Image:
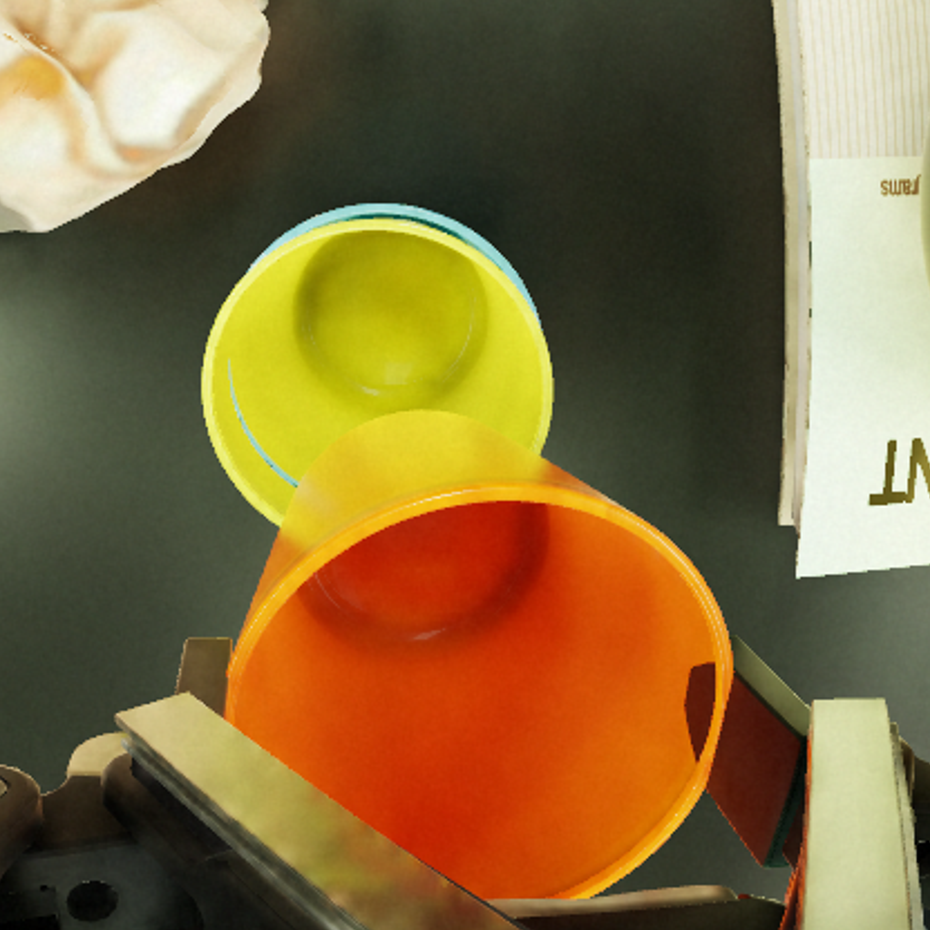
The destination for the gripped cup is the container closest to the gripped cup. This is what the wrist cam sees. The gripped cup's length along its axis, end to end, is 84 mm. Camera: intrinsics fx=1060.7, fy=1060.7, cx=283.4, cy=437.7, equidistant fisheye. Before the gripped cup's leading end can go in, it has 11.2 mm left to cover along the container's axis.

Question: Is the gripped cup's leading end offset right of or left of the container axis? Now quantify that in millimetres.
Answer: 11.6 mm right

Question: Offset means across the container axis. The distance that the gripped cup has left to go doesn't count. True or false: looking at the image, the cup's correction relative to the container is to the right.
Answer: False

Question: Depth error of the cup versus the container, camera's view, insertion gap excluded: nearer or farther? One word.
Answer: farther

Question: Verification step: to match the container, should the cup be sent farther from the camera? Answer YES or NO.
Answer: NO

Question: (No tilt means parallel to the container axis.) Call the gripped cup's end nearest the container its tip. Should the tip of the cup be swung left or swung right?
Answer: It should be swung right.

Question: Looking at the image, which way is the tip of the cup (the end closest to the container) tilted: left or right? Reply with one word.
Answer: left

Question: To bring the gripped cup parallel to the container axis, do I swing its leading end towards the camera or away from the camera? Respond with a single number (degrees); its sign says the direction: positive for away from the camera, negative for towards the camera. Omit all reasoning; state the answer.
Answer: -4

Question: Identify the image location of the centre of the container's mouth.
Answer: (375, 397)

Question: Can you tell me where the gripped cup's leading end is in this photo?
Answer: (415, 531)

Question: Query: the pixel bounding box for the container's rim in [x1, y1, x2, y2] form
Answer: [211, 230, 541, 549]

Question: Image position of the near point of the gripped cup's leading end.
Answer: (427, 415)

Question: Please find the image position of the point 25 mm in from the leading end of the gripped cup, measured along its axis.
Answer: (431, 577)

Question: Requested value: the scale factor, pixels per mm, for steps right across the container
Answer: 4.6

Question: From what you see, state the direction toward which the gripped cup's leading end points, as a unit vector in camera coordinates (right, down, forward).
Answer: [-0.01, -0.28, 0.96]

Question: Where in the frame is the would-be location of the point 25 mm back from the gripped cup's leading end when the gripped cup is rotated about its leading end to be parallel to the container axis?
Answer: (413, 584)

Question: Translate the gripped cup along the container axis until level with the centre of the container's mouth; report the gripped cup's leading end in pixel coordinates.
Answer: (416, 511)
